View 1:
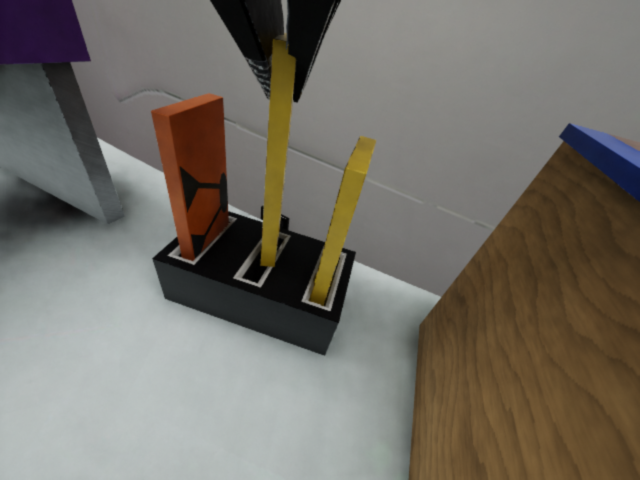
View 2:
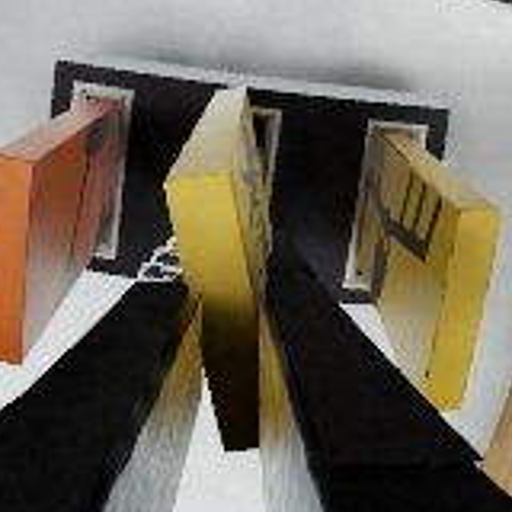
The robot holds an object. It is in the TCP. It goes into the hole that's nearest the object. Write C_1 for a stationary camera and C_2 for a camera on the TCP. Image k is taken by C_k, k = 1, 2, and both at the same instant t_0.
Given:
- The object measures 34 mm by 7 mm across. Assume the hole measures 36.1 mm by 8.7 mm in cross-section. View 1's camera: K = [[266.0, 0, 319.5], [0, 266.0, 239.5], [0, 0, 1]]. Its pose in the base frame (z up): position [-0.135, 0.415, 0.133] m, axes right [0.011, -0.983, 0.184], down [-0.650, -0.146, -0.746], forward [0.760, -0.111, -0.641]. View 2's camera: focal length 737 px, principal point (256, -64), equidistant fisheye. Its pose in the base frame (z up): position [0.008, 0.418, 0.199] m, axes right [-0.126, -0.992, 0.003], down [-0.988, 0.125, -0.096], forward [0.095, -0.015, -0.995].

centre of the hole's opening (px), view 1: (265, 254)
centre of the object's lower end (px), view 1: (271, 244)
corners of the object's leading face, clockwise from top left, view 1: (268, 225), (279, 226), (274, 267), (260, 266)
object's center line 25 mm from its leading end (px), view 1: (274, 206)
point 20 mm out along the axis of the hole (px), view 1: (267, 224)
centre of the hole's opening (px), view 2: (239, 194)
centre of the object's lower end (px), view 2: (243, 161)
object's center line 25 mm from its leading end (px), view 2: (241, 185)
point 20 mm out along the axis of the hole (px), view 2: (237, 218)
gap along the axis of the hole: 1 mm
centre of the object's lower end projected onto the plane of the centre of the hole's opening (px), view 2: (243, 160)
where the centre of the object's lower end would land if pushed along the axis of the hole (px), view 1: (270, 245)
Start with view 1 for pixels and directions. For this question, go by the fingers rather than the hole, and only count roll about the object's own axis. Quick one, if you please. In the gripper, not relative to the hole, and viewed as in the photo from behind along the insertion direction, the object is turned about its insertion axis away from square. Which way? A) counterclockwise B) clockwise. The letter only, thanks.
A
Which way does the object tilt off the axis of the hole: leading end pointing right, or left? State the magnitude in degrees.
0°
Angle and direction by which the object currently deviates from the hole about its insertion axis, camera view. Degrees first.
17° counterclockwise
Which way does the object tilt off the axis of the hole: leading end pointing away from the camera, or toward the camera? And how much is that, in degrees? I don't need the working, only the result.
1° toward
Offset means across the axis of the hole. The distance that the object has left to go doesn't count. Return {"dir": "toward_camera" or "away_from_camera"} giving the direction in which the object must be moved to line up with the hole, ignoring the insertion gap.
{"dir": "toward_camera"}
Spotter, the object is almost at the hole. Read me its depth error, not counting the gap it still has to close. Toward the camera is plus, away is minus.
-8 mm
